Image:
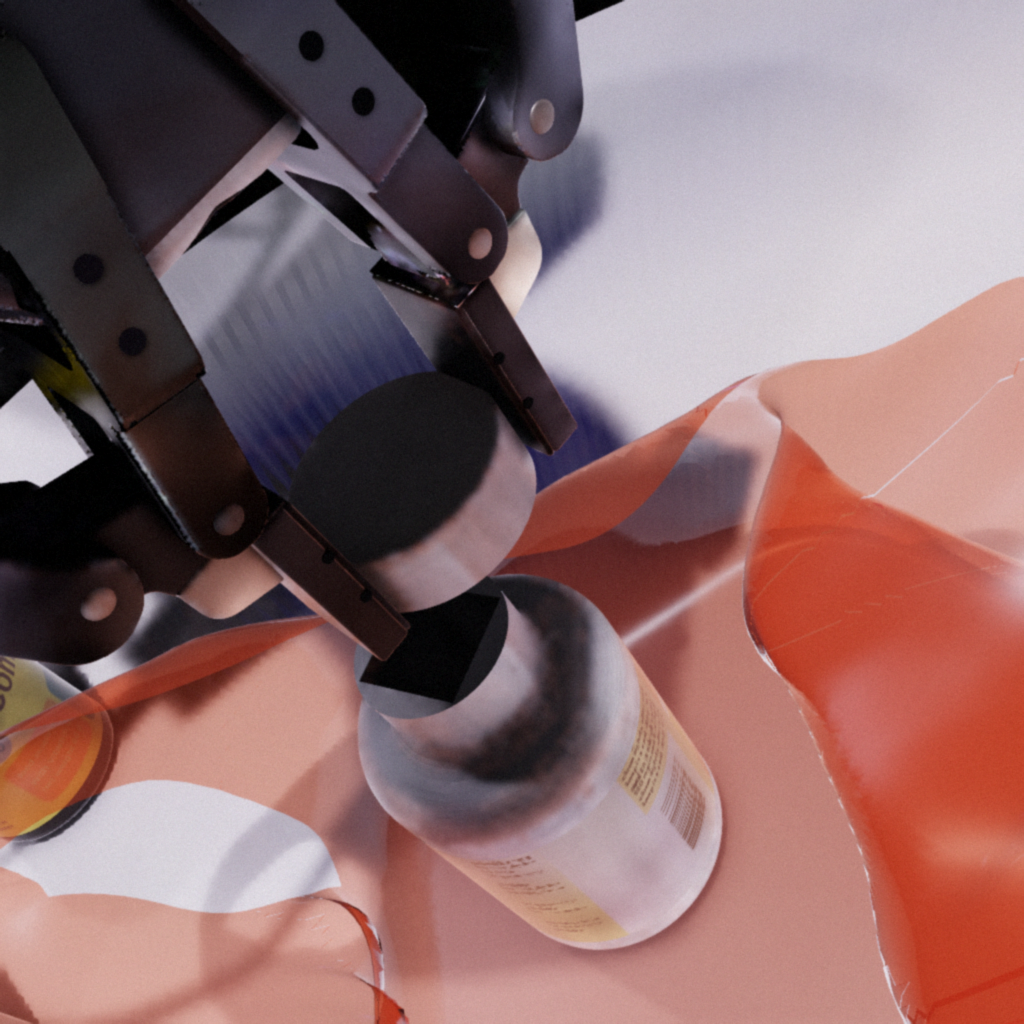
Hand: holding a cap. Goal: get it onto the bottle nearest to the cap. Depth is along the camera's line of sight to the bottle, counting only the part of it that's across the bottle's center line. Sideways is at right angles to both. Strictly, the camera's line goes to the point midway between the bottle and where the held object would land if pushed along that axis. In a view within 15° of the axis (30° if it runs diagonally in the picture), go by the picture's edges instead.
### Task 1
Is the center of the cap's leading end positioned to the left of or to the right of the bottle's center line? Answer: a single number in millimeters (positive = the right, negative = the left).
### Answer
14.5

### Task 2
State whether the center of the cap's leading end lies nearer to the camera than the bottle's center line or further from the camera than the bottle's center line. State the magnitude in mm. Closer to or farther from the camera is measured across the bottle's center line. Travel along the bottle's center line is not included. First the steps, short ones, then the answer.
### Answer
Leading end at (431, 512), bottle at (429, 639)
Gap along the axis ≈ 18.0 mm
Pushed straight on, it lands at (476, 570)
Its miss has a component of 21.2 px further from the camera
Scale that way ≈ 4.06 px/mm
Offset = 21.2 / 4.06 = 5.2 mm
=> further, 5.2 mm
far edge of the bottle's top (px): (391, 591)
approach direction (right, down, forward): [0.41, 0.58, 0.71]
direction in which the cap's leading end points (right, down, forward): [0.42, 0.57, 0.71]
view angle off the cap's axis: 48 degrees
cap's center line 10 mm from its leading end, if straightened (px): (403, 477)
